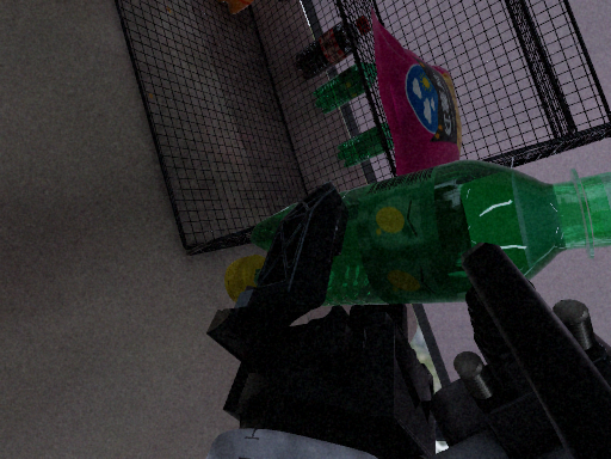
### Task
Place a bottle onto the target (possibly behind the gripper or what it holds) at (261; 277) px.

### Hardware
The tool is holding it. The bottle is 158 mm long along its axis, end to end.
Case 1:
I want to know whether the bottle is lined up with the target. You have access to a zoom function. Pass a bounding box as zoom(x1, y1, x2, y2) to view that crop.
zoom(160, 110, 450, 400)
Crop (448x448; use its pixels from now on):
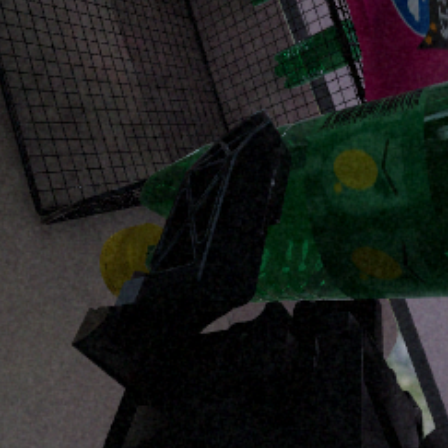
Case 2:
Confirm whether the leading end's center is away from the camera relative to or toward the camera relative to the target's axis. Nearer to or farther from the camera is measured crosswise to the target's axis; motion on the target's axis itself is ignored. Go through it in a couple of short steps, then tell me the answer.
Leading end at [183, 228], target at [157, 257]
Gap along the axis ≈ 13.0 mm
Pushed straight on, it lands at [159, 236]
Its miss has a component of 8.1 px away from the camera
Scale that way ≈ 1.72 px/mm
Offset = 8.1 / 1.72 = 4.7 mm
Answer: Away
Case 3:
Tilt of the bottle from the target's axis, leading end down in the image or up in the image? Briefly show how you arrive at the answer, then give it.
Leading end at [183, 228]
50 mm back along its center line: [295, 212]
If it were straight, that would be at [293, 194]
The difference has a component of 17.8 px down in the image
At about 3.0 px/mm, that's 17.8 / 3.0 = 5.9 mm
Its rear end leans asin(5.9 / 50) = 7° that way, so its leading end points up in the image
Answer: Up
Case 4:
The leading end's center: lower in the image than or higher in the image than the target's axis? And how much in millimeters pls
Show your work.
Leading end at [183, 228], target at [157, 257]
Gap along the axis ≈ 13.0 mm
Pushed straight on, it lands at [159, 236]
Its miss has a component of 20.1 px up in the image
Scale that way ≈ 2.51 px/mm
Offset = 20.1 / 2.51 = 8.0 mm
Answer: 8.0 mm higher
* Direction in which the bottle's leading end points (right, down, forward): [-0.80, 0.16, 0.58]
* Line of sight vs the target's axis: 47°
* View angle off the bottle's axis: 49°
